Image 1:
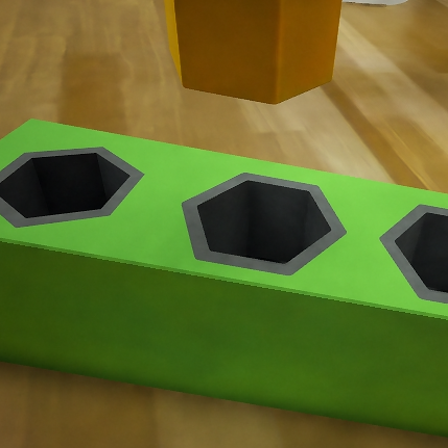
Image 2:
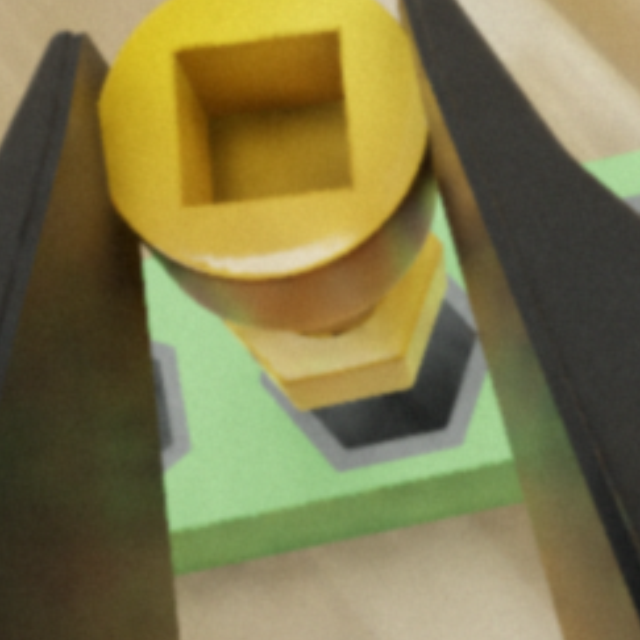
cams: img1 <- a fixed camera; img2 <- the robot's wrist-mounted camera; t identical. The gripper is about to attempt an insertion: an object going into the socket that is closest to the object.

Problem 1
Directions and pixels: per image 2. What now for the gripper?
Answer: Swing the object's back end 2.5° away from the viewer, pivoting on its bottom. Move the object 3 mm to the right and 2 mm away from the viewer. Then slide it straight in.
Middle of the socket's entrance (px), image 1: [264, 217]
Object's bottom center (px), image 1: [251, 66]
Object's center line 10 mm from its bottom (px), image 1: [251, 7]
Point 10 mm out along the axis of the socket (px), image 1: [265, 181]
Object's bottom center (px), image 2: [338, 307]
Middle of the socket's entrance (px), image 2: [379, 355]
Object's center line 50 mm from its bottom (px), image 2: [286, 179]
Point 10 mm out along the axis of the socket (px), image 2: [373, 338]
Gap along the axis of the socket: 36 mm
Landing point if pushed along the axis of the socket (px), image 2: [364, 373]
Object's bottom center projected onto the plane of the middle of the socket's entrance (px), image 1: [249, 221]

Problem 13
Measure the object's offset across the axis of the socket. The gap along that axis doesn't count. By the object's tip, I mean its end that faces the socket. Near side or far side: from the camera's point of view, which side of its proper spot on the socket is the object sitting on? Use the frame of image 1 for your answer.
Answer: Near side

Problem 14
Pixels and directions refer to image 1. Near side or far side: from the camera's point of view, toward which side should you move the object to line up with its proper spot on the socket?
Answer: Far side
